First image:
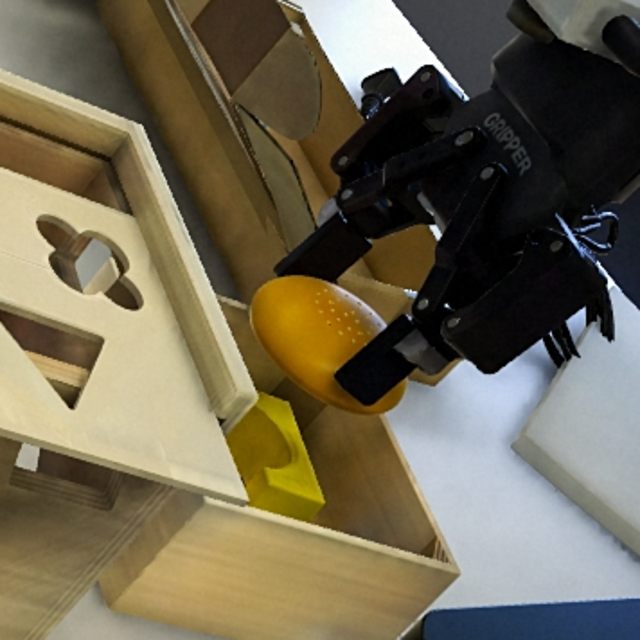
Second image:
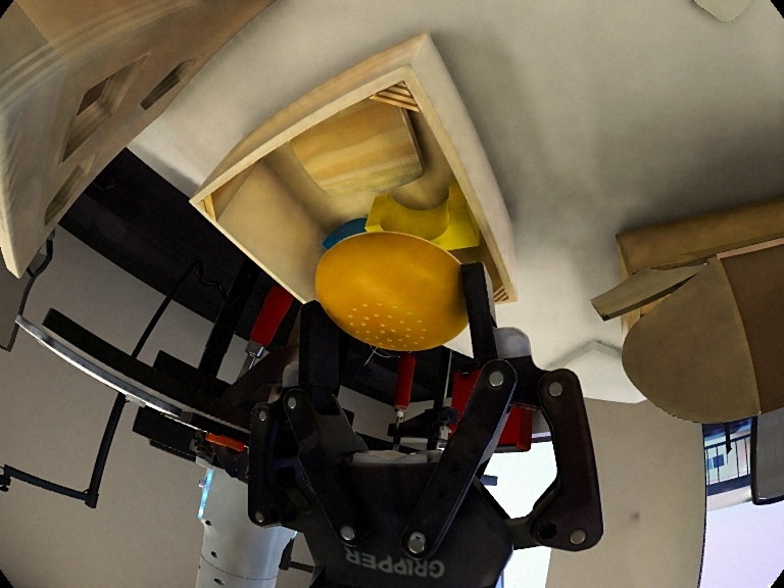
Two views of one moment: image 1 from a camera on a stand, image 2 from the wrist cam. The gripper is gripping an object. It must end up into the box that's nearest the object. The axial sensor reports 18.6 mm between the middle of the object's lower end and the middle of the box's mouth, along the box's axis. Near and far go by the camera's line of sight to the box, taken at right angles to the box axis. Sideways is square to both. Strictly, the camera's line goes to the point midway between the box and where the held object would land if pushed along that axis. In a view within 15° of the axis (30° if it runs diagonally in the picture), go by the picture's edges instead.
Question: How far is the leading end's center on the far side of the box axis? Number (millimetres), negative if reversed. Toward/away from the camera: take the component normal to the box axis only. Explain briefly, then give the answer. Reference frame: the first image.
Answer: The first image: leading end at [321, 354], box at [284, 413]
The second image: leading end at [396, 288], box at [352, 248]
Let g be the gap along the axis, d the offset away from the first image's camera, and s the offset to the right in the first image
s ≈ -4.6 mm
In the first image it looks 27.7 mm out along the axis: 0.89 g + 0.46 d = 27.7
In the second image it looks 24.2 mm across the axis (right is positive): 1.0 d + 0.03 s = 24.2
Solving: g = 18.5 mm, d = 24.3 mm
Answer: 24.3

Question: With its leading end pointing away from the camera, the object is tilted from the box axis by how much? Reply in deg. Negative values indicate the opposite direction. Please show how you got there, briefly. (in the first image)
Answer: If it were straight, the object would be seen about 65° from end-on
It's seen about 62° from end-on
Its back end leans 65 - 62 = 3° towards the camera, so its leading end points away from the camera
Answer: 3
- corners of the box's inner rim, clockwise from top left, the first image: [120, 266], [345, 343], [451, 564], [211, 496]
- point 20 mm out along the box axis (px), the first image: [314, 379]
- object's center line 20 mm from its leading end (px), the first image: [349, 318]
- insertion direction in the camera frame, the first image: [-0.56, 0.69, 0.45]
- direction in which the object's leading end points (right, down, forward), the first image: [-0.50, 0.72, 0.48]
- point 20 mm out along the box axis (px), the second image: [341, 281]
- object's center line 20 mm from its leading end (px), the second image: [386, 326]
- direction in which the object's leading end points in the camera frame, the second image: [0.19, -0.77, 0.60]
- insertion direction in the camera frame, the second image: [0.17, -0.82, 0.55]
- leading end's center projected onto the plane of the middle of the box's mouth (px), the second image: [402, 257]
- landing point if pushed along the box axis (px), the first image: [293, 385]

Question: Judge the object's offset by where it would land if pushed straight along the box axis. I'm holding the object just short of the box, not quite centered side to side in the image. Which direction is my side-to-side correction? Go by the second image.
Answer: Leftward.

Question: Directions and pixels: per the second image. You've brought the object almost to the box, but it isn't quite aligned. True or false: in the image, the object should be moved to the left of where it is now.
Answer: True
